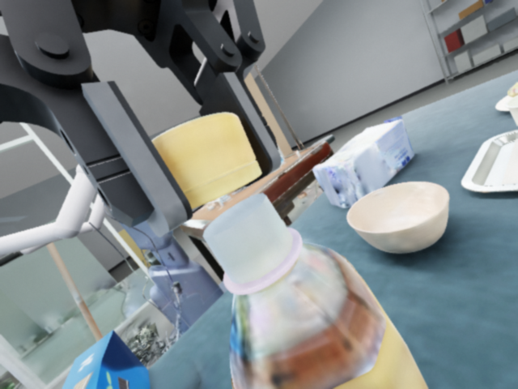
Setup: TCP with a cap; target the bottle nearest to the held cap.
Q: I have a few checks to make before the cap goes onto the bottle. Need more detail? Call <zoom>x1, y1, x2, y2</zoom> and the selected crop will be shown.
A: <zoom>120, 90, 320, 290</zoom>
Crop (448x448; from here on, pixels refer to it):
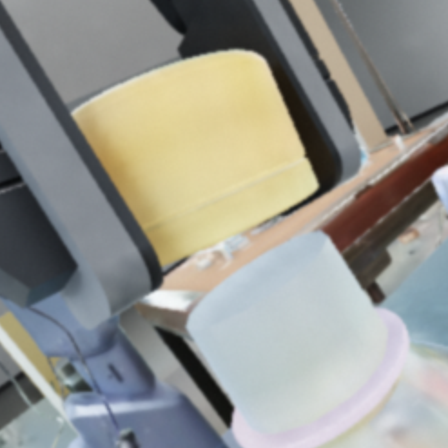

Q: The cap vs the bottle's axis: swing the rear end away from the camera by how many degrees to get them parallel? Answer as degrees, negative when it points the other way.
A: -1

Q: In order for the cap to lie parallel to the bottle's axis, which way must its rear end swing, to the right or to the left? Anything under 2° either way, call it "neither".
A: Left

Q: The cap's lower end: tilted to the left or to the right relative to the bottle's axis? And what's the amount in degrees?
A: Left, 8°

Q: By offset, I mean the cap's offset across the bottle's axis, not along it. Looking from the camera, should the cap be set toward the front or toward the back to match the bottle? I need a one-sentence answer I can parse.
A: It should be set toward the back.

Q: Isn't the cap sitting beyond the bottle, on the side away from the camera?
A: No
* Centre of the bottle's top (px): (256, 276)
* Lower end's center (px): (223, 228)
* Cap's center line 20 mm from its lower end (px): (164, 103)
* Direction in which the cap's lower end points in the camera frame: [0.39, 0.90, 0.18]
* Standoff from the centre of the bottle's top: 9.9 mm
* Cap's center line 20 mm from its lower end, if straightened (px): (146, 111)
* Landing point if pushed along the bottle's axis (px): (257, 280)
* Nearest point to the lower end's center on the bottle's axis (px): (223, 226)
